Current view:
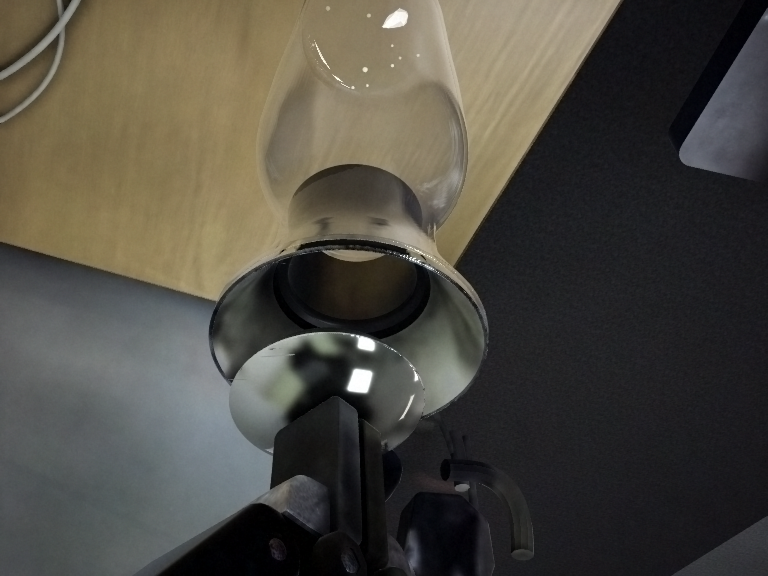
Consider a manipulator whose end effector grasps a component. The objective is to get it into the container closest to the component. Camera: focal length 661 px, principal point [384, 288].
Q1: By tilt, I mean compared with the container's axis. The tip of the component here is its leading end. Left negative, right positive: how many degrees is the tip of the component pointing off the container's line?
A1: -3°
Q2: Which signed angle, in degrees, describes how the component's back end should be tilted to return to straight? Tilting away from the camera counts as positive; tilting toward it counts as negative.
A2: +6°
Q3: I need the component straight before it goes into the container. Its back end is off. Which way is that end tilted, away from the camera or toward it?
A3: Toward the camera.
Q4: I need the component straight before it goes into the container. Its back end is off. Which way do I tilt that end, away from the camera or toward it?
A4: Away from the camera.
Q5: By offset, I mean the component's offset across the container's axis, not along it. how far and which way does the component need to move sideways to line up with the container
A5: 5.4 mm right
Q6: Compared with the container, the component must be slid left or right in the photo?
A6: Right
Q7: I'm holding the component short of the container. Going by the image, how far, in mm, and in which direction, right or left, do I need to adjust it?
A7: 5.4 mm, right
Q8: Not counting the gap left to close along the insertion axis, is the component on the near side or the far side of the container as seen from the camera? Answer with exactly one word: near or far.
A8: near
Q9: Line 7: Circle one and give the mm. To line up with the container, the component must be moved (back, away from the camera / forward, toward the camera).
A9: Back, away from the camera, 6.0 mm
